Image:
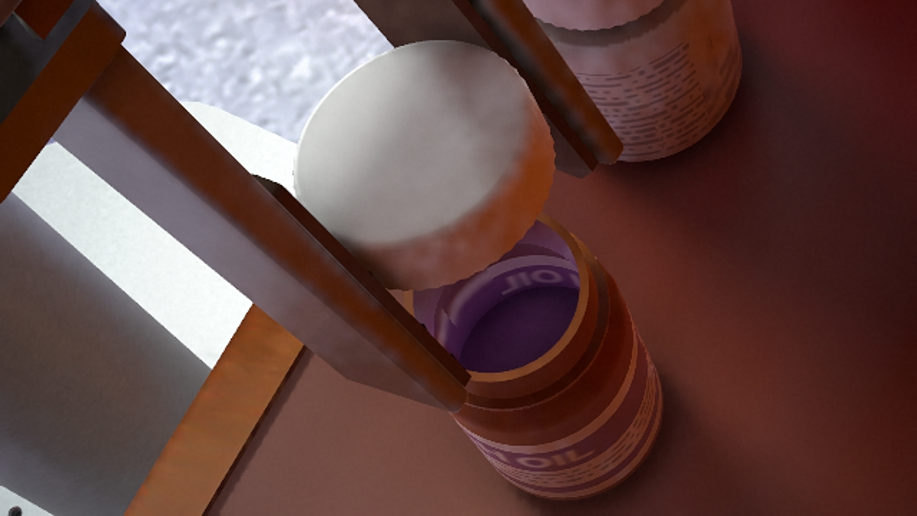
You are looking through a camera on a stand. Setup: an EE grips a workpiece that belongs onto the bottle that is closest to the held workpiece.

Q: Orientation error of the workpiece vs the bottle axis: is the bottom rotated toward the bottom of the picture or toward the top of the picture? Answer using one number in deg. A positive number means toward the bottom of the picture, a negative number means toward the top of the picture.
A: 11

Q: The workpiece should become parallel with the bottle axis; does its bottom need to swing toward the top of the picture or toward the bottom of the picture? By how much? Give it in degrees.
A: 11° up

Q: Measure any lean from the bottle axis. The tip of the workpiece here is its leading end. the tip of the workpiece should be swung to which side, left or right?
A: left

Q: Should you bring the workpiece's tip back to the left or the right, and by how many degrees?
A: The left, 6°

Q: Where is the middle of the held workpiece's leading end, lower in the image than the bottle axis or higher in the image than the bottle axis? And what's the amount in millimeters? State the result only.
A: 2.6 mm higher

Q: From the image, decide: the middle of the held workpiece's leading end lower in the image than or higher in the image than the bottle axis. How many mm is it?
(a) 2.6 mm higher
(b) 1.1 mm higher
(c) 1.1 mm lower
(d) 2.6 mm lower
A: a
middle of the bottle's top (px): [495, 291]
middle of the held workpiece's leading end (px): [434, 182]
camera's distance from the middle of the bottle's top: 31.2 cm
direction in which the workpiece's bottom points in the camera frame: [0.34, 0.52, 0.79]

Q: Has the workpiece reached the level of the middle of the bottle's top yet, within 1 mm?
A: no
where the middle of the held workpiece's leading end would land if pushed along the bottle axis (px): [493, 277]
